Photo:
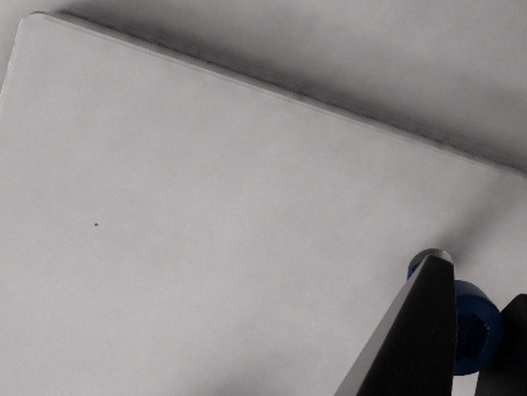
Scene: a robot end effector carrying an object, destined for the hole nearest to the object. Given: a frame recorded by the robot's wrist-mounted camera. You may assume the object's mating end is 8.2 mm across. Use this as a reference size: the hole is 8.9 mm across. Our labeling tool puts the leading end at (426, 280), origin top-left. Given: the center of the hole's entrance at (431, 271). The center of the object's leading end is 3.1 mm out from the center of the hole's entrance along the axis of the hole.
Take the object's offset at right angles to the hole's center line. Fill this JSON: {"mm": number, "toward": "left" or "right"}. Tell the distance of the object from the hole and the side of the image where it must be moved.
{"mm": 2, "toward": "right"}
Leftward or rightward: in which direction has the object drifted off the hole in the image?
Leftward
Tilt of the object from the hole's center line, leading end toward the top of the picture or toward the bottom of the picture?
Down
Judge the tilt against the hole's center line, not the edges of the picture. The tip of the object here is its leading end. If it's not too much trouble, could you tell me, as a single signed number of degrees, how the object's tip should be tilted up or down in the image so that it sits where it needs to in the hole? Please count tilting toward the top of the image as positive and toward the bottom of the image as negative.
+5°
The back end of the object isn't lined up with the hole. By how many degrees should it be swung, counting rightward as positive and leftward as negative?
+3°
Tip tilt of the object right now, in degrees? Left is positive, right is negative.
-3°
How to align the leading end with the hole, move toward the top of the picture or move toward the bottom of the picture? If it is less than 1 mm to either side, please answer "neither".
neither
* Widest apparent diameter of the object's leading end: 44 px
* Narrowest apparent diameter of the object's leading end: 41 px
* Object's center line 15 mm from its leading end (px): (444, 305)
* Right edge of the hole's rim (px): (453, 268)
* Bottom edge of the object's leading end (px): (427, 301)
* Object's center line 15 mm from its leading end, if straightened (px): (449, 312)
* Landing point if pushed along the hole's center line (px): (422, 274)
